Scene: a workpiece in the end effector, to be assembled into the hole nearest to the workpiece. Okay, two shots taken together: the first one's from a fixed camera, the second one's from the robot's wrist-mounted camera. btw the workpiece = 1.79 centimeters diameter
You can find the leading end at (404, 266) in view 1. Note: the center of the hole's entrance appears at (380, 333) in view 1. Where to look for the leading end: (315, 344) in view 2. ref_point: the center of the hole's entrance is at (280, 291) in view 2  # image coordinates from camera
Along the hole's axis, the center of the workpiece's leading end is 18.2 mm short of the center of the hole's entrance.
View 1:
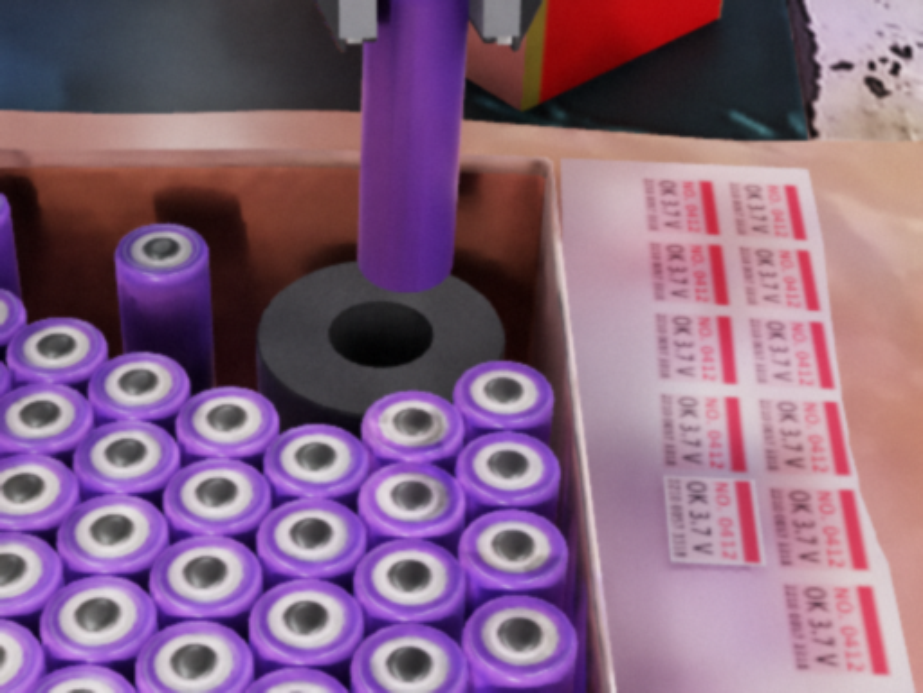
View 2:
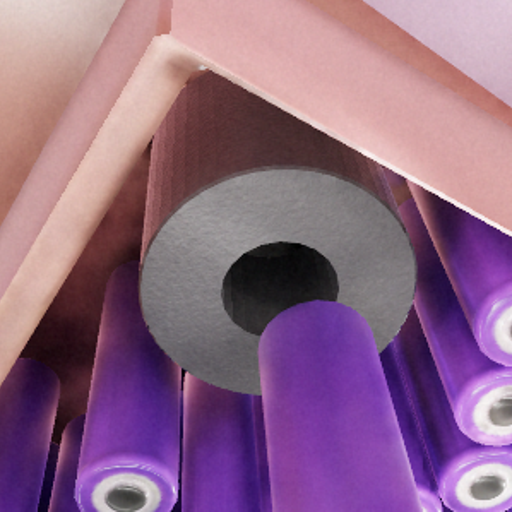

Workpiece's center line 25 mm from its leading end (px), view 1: (410, 156)
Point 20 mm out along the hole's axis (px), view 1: (382, 252)
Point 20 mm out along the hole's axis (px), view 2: (291, 366)
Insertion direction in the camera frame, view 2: [-0.12, -0.53, 0.84]
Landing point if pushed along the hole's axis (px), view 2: (303, 278)
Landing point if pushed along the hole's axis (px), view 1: (402, 340)

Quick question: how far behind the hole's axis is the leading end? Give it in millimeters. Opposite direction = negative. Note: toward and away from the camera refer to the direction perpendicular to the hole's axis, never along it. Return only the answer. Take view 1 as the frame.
-2

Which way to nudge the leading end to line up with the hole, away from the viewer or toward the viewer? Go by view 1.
Away

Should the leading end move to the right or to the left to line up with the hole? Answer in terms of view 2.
Left

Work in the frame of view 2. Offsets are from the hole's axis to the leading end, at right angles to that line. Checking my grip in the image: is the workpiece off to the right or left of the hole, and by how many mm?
Right, 4 mm
